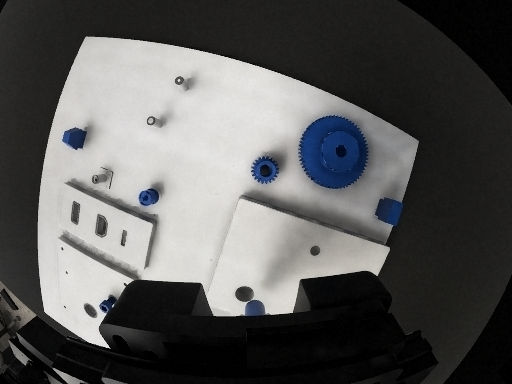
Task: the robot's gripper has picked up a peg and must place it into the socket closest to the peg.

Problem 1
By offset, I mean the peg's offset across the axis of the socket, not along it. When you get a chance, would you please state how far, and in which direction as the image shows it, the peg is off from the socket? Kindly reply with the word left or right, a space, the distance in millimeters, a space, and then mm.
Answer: right 8.6 mm
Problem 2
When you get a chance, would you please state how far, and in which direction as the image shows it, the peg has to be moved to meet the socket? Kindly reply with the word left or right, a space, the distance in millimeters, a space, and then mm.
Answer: left 8.6 mm
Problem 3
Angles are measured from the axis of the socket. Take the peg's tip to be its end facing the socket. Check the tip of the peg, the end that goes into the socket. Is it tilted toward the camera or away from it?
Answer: Away from it
